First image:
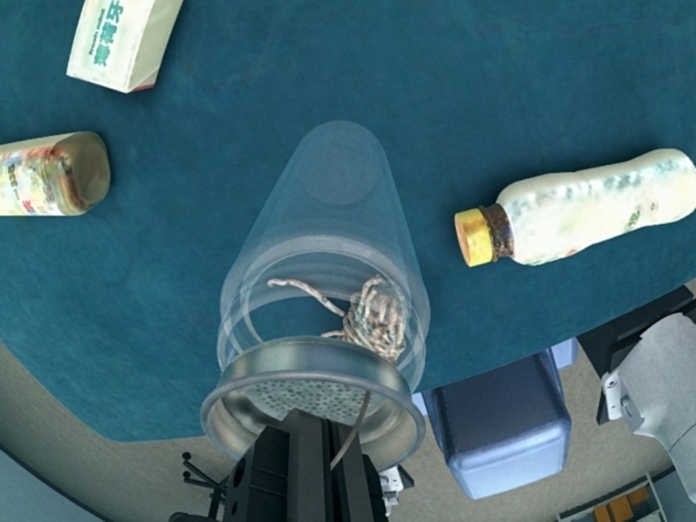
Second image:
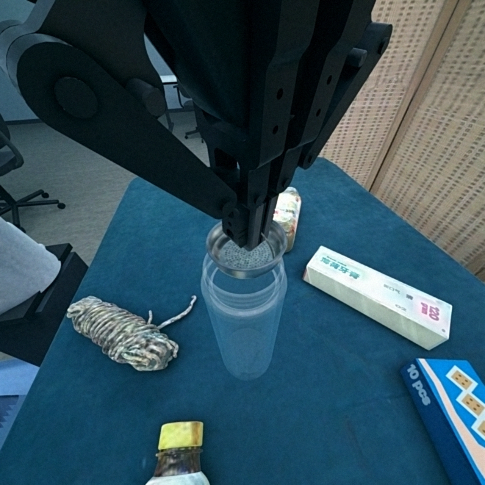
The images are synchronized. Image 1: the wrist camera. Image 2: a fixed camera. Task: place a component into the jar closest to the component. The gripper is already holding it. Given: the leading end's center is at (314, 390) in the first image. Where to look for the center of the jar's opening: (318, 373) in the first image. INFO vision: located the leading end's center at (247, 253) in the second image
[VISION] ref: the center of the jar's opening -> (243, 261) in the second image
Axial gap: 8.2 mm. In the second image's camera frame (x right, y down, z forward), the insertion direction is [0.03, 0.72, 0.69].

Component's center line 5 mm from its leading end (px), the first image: (313, 406)
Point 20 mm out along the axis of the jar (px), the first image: (313, 435)
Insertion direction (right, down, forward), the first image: [0.01, -0.53, 0.85]
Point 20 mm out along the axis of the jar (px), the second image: (242, 241)
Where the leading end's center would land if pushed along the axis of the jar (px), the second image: (247, 261)
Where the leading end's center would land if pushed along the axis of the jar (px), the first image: (317, 366)
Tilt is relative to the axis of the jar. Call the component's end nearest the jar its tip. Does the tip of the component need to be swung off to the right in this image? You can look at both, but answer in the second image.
No.
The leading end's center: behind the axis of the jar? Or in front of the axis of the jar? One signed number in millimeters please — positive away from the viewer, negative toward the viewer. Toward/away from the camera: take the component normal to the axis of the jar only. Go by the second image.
-0.5
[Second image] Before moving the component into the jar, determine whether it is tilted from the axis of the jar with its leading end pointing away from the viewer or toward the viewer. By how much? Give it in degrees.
Away, 1°
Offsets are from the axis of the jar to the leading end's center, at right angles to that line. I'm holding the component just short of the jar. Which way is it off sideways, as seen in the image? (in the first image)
Left.
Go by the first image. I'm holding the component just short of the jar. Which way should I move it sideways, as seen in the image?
Right.
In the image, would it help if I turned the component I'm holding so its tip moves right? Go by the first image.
Yes
